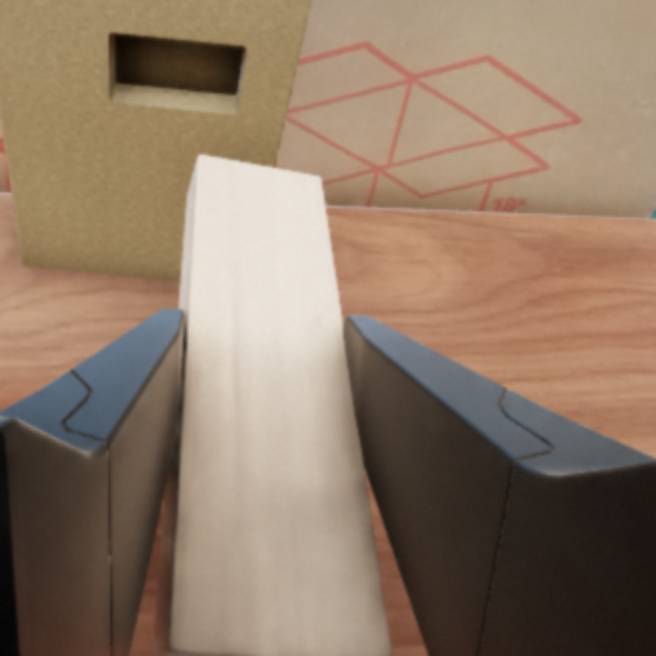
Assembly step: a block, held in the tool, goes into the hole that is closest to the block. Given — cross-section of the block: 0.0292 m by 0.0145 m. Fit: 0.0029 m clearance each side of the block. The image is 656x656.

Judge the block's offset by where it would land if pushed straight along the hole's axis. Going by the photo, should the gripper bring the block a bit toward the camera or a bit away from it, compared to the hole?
A bit toward the camera, 12.4 mm.

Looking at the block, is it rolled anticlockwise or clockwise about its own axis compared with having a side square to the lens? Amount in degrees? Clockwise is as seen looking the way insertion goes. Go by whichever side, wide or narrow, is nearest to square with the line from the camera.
Clockwise, 16.9 degrees

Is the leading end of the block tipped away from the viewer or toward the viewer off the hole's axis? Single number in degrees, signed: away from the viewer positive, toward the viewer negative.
-5.6

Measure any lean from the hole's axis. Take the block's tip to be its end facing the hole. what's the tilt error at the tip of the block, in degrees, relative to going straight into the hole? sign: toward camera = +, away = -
+5.6°

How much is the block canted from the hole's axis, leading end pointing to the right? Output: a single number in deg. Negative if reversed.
-0.6

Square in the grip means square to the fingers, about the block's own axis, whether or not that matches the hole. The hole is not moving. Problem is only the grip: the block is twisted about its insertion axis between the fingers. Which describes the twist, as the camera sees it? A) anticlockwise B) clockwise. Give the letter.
B

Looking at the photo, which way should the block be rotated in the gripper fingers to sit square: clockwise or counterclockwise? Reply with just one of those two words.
counterclockwise

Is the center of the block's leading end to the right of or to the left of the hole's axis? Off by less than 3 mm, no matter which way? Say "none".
Right

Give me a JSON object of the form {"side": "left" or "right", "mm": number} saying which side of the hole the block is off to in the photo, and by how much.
{"side": "right", "mm": 20.5}

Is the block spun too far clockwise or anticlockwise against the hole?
clockwise
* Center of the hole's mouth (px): (175, 75)
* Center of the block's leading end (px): (252, 185)
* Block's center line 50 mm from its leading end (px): (259, 384)
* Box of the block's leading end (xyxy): [186, 152, 322, 216]
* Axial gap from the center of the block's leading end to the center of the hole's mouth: 28.7 mm
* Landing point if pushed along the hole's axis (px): (250, 119)
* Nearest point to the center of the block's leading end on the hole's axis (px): (165, 138)
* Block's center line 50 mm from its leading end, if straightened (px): (258, 369)
